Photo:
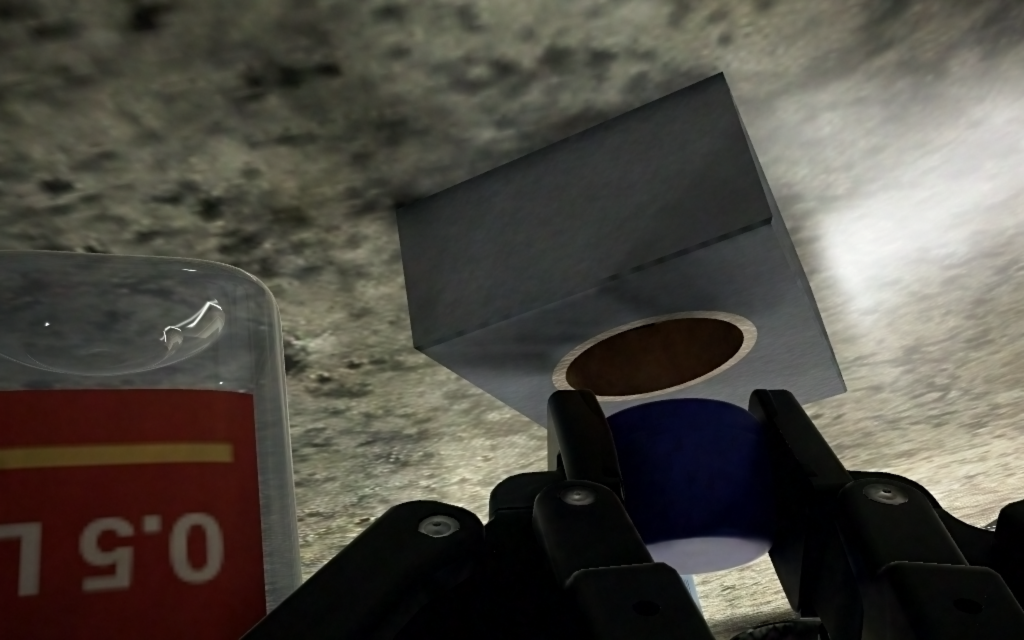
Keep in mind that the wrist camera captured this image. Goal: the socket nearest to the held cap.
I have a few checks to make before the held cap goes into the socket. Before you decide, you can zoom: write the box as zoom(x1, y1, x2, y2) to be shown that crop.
zoom(520, 250, 910, 640)
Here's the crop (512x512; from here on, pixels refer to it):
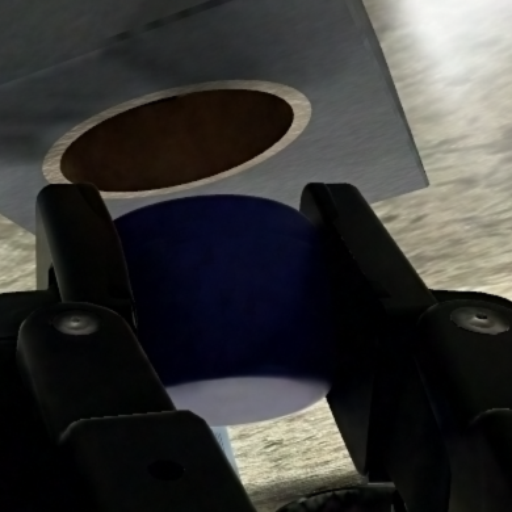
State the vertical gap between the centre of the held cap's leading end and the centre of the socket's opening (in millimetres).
13.2 mm
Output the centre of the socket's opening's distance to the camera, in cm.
17.1 cm
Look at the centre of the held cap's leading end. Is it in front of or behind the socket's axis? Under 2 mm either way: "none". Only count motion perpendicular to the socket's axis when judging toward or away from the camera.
none
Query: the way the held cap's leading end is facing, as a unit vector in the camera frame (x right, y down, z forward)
[-0.02, -0.88, 0.47]
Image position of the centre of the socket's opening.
(176, 144)
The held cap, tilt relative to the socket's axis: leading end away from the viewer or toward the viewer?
away
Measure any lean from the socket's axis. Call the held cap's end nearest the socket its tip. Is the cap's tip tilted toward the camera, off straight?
No.
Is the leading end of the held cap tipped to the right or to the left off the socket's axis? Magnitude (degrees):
right, 8°
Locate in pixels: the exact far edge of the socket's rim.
(186, 183)
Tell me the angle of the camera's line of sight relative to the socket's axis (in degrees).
68°
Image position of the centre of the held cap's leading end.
(199, 234)
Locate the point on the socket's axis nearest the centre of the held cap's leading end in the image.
(199, 234)
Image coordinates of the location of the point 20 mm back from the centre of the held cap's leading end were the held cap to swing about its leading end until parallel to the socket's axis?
(237, 382)
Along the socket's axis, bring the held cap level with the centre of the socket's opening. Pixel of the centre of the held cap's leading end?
(176, 145)
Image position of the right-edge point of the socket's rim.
(294, 115)
